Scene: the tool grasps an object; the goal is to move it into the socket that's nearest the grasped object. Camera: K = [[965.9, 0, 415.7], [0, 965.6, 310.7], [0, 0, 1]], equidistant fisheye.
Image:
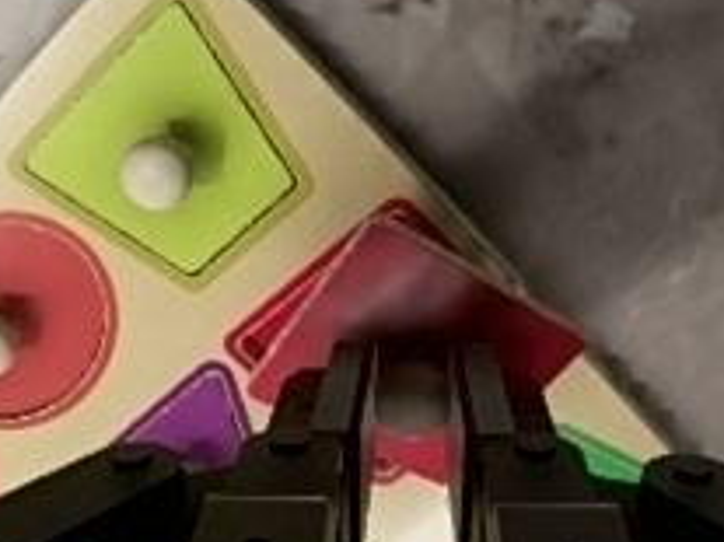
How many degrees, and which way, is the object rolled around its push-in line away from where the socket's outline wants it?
14.7° counterclockwise.
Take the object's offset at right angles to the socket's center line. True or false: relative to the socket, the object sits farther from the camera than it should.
False
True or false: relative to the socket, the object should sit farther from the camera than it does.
True
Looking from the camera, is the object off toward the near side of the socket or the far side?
Near side
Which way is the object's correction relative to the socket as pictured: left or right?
Left
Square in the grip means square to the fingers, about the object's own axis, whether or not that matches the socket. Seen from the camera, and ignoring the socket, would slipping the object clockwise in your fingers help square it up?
No
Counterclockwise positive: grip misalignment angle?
-32.4°
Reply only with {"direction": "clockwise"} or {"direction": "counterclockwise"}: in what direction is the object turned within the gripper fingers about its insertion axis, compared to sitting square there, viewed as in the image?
{"direction": "clockwise"}
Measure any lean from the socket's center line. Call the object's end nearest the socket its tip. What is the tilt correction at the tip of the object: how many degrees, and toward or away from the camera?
8.9° away from the camera
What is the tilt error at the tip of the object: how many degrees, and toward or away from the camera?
8.9° toward the camera
